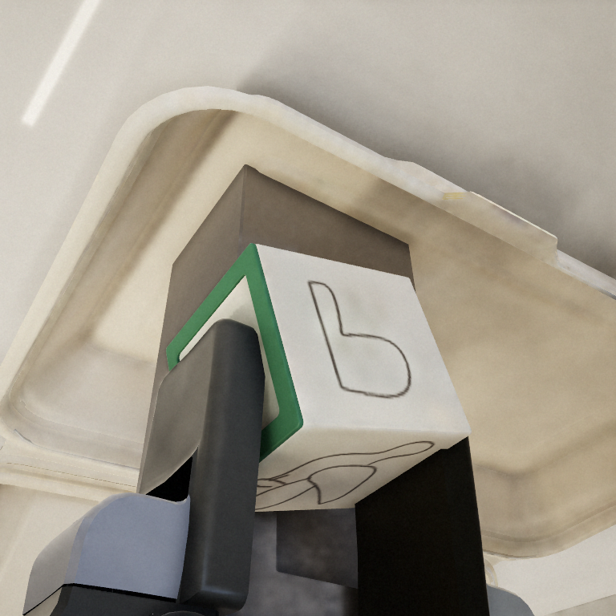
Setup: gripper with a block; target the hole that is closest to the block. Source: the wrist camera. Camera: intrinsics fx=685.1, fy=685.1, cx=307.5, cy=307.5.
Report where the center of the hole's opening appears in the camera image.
[353, 503]
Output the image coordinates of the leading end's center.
[261, 429]
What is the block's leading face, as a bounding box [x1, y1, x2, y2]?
[165, 348, 355, 515]
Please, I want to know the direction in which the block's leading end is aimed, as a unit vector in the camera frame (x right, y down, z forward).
[-0.54, 0.56, 0.63]
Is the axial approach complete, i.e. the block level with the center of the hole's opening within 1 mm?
No
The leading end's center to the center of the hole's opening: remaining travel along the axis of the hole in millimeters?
3.5 mm
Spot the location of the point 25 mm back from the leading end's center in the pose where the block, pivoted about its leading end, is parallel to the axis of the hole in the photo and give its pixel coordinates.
[346, 357]
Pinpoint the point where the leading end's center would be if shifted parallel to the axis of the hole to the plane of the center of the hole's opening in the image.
[251, 438]
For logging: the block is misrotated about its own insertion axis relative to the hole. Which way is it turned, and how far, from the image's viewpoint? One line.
counterclockwise 15 degrees
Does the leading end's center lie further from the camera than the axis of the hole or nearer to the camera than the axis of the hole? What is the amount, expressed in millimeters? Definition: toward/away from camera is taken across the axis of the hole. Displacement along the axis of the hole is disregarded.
Nearer, 11.2 mm
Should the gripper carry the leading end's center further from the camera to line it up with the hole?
Yes
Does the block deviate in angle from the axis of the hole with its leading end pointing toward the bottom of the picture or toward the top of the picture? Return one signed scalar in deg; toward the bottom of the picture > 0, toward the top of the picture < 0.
+1
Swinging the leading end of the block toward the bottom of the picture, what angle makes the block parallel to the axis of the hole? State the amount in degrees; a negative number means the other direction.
-1
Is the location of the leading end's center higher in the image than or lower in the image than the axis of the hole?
Higher
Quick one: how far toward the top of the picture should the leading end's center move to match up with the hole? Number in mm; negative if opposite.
-19.6
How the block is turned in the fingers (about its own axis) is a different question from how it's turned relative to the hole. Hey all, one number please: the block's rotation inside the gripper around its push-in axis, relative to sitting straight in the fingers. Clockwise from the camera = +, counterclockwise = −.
-16°
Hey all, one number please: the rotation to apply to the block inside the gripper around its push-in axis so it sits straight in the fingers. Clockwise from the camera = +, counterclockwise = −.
16°
